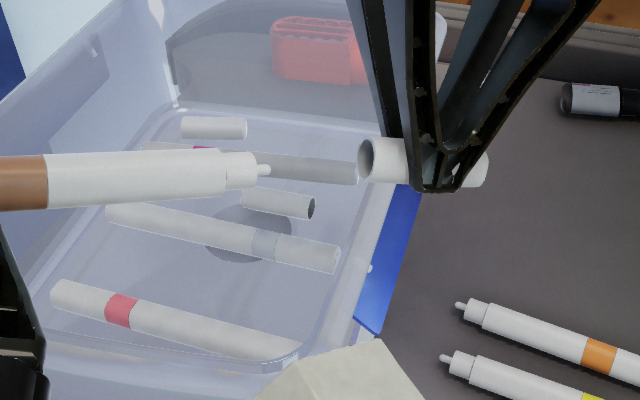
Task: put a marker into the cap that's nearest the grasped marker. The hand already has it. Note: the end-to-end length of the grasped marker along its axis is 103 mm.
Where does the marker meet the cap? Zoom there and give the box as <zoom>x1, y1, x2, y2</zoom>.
<zoom>70, 0, 410, 340</zoom>
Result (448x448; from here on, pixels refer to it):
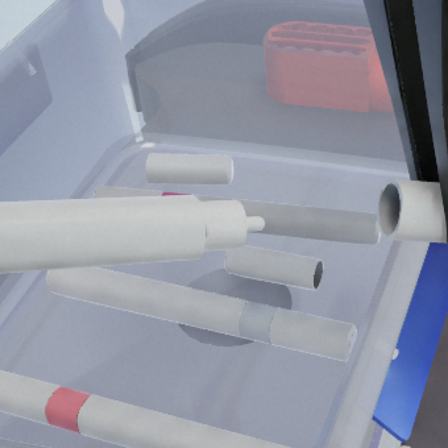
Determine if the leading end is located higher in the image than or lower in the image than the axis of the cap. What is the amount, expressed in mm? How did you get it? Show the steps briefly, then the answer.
Leading end at (264, 223), cap at (389, 209)
Gap along the axis ≈ 25.7 mm
Pushed straight in, it lands at (375, 229)
Its miss has a component of 21.5 px toward the bottom of the picture
Scale that way ≈ 4.59 px/mm
Offset = 21.5 / 4.59 = 4.7 mm
Final answer: lower, 4.7 mm
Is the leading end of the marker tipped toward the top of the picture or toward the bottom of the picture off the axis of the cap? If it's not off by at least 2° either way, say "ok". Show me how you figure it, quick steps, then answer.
Leading end at (264, 223)
50 mm back along its center line: (22, 236)
If it were straight, that would be at (17, 208)
The difference has a component of 26.9 px toward the bottom of the picture
At about 5.22 px/mm, that's 26.9 / 5.22 = 5.2 mm
Its tail end leans asin(5.2 / 50) = 6° that way, so its leading end points toward the top of the picture
Final answer: up
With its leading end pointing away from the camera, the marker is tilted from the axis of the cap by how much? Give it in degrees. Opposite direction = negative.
+8
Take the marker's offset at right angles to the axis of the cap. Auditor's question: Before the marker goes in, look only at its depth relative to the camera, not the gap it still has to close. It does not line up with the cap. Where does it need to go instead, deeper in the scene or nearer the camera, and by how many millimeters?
Nearer the camera, 6.6 mm
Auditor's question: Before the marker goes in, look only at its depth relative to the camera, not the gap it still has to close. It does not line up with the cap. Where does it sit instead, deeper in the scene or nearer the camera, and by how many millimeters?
Deeper in the scene, 6.6 mm
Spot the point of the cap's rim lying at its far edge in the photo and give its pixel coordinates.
(379, 208)
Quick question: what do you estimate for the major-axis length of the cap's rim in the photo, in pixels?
51 px
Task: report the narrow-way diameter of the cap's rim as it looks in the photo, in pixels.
21 px
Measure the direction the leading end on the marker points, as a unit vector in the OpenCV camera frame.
[0.88, -0.07, 0.47]
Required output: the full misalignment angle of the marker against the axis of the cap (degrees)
10°
